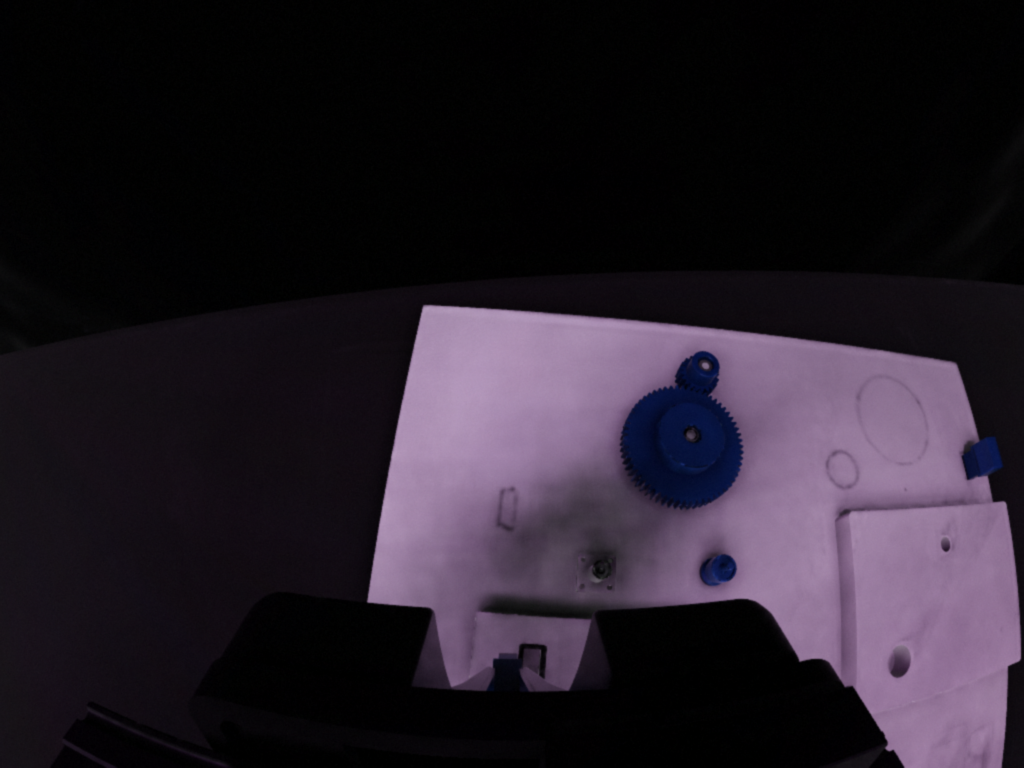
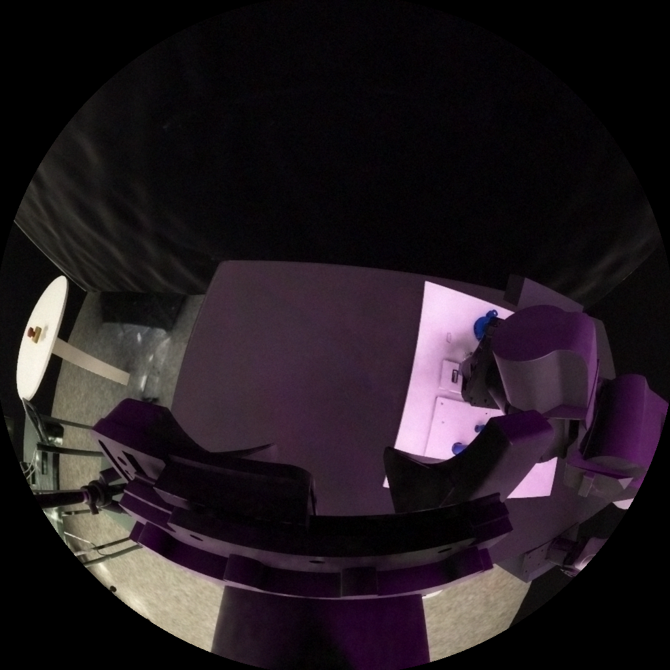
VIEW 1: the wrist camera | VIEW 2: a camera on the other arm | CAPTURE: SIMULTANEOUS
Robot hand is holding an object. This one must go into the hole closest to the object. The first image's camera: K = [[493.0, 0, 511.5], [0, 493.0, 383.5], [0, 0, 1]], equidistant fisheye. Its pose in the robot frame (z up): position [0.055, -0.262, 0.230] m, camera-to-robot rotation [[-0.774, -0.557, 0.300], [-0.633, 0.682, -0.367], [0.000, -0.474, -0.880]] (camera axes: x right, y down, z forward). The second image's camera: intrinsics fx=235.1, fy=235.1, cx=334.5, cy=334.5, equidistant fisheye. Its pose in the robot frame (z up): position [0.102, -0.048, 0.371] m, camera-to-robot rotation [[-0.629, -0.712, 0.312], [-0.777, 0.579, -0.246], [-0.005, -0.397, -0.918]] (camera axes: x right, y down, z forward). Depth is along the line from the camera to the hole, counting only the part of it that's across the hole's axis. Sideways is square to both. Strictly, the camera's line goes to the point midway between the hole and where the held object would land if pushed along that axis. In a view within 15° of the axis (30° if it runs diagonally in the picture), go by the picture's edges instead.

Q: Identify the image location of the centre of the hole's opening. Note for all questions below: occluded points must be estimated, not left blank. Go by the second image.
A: x=454, y=376
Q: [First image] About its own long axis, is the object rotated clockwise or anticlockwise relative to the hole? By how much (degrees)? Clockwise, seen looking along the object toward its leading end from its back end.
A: 4.3 deg anticlockwise
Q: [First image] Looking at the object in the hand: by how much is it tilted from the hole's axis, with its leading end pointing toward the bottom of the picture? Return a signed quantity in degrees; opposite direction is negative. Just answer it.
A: -13.2
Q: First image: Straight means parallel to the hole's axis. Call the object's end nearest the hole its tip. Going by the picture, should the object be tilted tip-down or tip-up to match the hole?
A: tip-down
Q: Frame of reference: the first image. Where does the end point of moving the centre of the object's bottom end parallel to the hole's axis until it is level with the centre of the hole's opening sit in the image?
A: x=508, y=669
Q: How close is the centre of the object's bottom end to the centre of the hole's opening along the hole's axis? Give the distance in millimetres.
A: Unclear from this far: roughly 31 to 53 mm. A closer look would help.
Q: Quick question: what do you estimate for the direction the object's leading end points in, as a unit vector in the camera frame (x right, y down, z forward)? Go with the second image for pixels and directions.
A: [0.06, 0.18, 0.98]
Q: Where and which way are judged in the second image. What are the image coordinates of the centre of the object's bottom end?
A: x=460, y=369
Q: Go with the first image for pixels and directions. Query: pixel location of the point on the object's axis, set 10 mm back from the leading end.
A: x=507, y=687
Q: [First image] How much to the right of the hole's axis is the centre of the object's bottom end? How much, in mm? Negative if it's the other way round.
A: -9.1
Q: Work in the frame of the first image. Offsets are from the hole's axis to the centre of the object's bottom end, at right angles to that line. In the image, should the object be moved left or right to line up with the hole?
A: Right
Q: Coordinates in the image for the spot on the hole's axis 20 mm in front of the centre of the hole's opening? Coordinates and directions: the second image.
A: x=460, y=373
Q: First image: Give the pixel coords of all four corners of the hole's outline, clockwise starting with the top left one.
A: x=523, y=648, x=541, y=649, x=537, y=693, x=519, y=692
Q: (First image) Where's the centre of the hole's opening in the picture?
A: x=530, y=670
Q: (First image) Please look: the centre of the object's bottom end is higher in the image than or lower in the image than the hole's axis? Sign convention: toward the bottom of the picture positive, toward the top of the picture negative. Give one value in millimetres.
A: -0.8
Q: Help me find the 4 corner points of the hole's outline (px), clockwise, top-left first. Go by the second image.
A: x=453, y=370, x=457, y=371, x=456, y=382, x=452, y=381
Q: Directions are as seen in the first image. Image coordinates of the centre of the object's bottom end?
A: x=507, y=677
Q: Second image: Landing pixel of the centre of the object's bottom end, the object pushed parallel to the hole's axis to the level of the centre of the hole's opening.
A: x=450, y=375
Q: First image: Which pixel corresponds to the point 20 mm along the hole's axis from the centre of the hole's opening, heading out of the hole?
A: x=532, y=675
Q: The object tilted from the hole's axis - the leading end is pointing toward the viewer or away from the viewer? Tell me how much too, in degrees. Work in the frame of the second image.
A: Unclear from this view: probably between 3.0 deg away and 46.0 deg away. I'd look again from closer, or from another side.
